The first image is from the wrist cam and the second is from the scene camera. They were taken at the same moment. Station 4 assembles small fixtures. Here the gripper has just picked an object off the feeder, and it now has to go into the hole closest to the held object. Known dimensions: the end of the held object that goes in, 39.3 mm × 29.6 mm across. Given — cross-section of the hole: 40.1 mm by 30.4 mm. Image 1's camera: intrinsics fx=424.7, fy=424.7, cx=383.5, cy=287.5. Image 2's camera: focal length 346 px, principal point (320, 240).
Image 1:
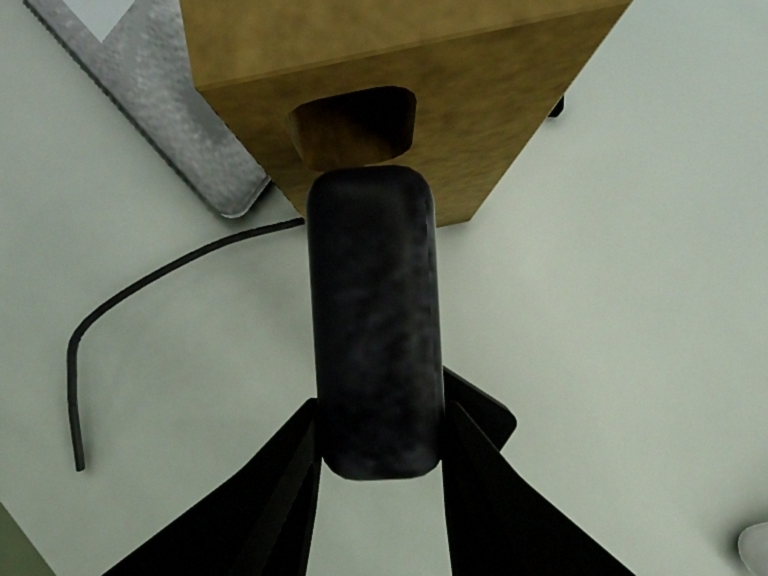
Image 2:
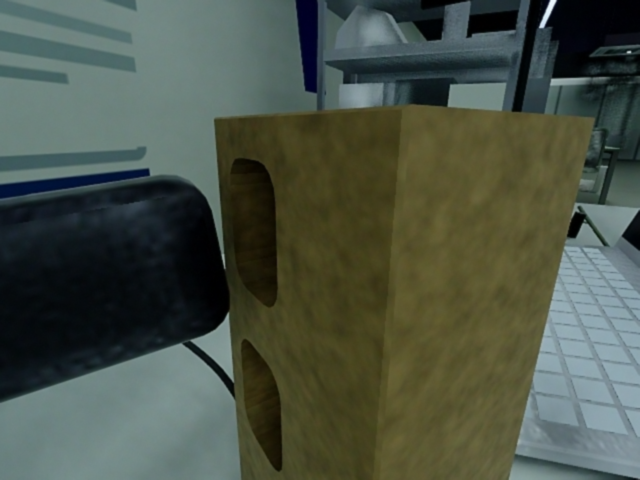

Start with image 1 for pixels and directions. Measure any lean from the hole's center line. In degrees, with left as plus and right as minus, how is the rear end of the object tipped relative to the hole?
+8.7°
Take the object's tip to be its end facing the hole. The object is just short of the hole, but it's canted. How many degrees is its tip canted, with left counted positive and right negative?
-8.7°
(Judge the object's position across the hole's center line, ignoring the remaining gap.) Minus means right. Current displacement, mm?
-1.6 mm
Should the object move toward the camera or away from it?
toward
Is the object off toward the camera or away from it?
away
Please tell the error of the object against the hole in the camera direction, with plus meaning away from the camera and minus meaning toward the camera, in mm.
+1.8 mm
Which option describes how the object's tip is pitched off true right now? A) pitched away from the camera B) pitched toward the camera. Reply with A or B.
B
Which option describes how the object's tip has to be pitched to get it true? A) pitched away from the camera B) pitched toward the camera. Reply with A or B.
A
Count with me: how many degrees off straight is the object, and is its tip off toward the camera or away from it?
7.2 degrees, toward the camera.
